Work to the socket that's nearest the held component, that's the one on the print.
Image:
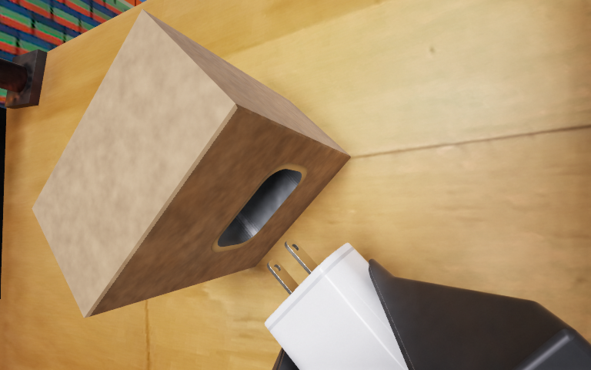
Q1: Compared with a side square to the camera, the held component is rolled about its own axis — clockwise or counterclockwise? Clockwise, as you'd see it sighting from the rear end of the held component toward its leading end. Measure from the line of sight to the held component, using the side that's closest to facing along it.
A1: counterclockwise
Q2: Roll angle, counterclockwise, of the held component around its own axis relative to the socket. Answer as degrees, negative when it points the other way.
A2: 9
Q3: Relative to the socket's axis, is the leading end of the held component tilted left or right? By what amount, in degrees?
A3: 1° left
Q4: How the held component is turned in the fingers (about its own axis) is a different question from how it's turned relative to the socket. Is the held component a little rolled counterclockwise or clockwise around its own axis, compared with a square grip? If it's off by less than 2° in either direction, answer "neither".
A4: counterclockwise
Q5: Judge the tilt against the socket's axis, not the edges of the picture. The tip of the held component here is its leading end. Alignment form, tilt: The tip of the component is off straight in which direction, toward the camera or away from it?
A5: The tip is off straight by 4° toward the camera.
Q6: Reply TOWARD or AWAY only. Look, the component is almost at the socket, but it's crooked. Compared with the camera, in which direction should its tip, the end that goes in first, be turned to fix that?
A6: AWAY
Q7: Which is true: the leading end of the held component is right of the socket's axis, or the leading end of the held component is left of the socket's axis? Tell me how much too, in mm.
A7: 5.3 mm left
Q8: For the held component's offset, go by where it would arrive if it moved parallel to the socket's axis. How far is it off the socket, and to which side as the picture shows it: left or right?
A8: 5.3 mm to the left
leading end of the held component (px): (278, 251)
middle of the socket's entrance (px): (261, 209)
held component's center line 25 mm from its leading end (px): (322, 301)
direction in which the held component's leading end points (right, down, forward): [-0.66, -0.69, 0.30]
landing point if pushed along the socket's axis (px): (250, 217)
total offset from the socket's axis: 5.3 mm
